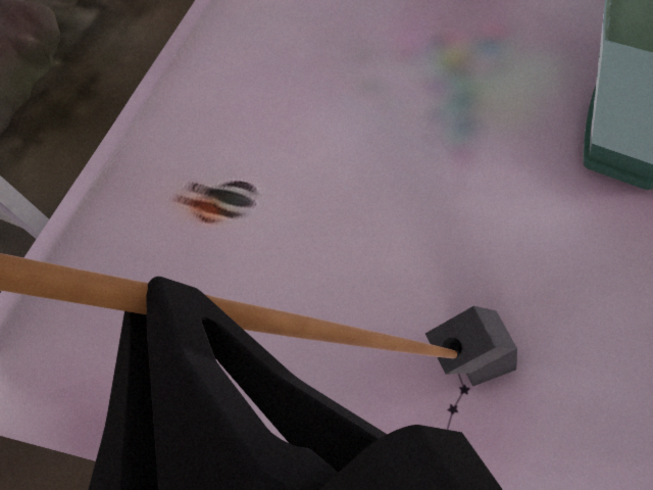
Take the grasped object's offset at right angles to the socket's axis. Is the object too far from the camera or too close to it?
Too close to the camera, by 5.6 mm.
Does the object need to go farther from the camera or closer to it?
Farther from the camera, by 5.6 mm.
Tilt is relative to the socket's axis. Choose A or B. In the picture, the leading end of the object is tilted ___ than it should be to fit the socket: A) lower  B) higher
A
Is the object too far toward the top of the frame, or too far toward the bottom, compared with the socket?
Too far toward the bottom
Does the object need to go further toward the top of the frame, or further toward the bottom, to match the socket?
Further toward the top
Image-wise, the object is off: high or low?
Low
